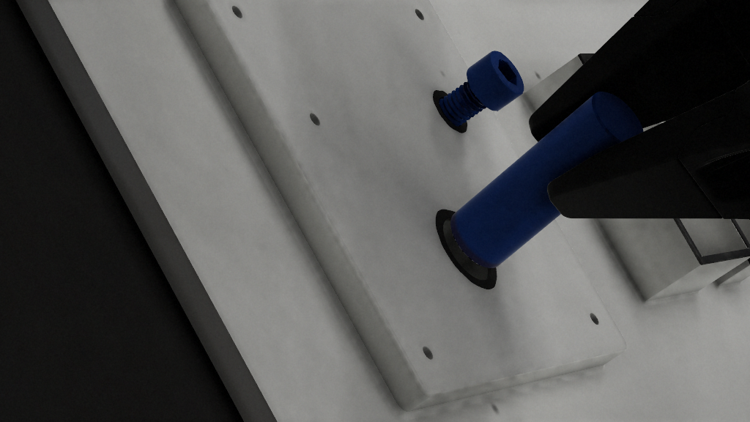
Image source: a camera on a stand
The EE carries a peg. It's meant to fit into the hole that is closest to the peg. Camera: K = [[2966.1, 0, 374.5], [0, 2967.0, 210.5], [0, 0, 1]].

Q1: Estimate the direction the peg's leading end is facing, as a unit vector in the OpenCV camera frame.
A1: [-0.63, 0.56, 0.53]
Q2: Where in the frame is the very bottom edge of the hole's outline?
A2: (487, 279)
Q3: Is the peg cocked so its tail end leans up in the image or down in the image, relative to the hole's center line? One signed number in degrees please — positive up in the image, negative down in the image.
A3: 5
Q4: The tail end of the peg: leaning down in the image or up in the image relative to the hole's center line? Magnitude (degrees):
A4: 5 degrees up
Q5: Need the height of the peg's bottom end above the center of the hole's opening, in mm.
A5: 4.0
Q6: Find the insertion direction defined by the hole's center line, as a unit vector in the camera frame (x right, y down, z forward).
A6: [-0.74, 0.52, 0.43]
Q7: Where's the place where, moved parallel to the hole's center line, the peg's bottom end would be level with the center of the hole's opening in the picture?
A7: (462, 249)
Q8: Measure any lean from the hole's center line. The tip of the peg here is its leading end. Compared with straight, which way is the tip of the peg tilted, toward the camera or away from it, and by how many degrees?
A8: Away from the camera, 7°
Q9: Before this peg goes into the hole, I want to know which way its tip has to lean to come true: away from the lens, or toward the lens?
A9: Toward the lens
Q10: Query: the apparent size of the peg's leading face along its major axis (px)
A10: 68
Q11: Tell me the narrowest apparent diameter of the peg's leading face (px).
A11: 35
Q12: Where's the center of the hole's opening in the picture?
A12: (467, 249)
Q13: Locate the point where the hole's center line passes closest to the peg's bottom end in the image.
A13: (479, 240)
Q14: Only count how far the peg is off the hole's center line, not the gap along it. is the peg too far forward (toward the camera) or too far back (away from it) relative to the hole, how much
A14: too far forward, 2.2 mm
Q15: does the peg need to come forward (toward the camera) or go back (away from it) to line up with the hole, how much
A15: back, 2.2 mm
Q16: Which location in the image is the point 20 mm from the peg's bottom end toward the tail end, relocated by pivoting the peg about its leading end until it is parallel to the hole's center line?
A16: (539, 196)
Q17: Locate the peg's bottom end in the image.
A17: (475, 240)
